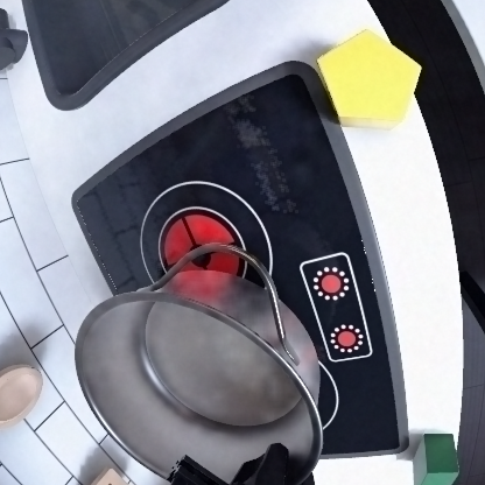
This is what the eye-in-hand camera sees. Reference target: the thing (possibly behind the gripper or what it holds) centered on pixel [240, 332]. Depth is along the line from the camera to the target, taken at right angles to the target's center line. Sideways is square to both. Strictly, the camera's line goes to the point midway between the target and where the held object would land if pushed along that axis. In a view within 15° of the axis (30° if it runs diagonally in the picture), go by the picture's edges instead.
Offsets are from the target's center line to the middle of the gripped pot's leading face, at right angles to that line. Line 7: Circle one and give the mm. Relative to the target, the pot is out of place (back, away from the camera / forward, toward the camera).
Forward, toward the camera, 3 mm
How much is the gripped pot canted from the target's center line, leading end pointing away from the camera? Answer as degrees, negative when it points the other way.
5
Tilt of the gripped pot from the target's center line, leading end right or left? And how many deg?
0°
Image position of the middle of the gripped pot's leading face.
(221,360)
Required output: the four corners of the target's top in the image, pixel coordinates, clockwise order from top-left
(75,201), (299,70), (400,448), (213,452)
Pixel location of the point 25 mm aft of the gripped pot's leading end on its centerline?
(203,387)
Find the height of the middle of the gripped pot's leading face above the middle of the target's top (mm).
34
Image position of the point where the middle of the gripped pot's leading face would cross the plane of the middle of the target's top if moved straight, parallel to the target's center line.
(241,329)
